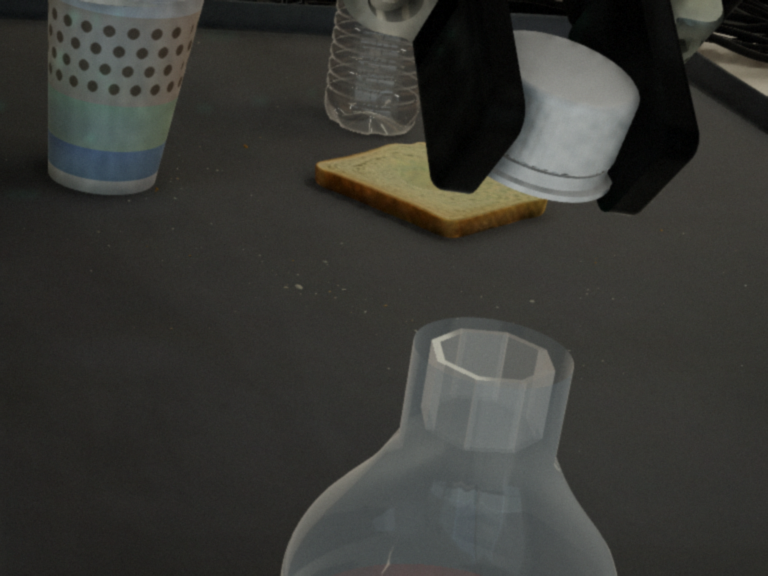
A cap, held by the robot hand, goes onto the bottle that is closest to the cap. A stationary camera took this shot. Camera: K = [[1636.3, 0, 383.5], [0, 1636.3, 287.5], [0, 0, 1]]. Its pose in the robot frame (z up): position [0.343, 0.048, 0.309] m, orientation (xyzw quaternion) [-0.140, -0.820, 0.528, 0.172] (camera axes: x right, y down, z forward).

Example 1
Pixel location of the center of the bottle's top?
(493,355)

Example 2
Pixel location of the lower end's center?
(529,157)

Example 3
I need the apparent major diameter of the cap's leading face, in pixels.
171

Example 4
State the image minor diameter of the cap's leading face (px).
74

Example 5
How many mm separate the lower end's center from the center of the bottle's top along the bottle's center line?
35.4 mm

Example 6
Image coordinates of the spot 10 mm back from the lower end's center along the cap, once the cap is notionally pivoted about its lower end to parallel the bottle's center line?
(540,97)

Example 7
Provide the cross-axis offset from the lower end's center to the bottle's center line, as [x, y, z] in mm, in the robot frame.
[0.1, -0.2, 0.0]

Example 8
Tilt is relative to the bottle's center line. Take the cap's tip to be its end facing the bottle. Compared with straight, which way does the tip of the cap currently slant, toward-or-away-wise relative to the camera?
Away from the camera

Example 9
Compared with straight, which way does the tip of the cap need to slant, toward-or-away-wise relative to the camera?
Toward the camera

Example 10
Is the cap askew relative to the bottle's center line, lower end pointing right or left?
left

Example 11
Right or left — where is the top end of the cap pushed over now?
It is pushed over to the right.

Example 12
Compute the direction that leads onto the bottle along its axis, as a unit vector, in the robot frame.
[0.00, 0.00, -1.00]

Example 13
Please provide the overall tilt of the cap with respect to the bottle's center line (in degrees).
14
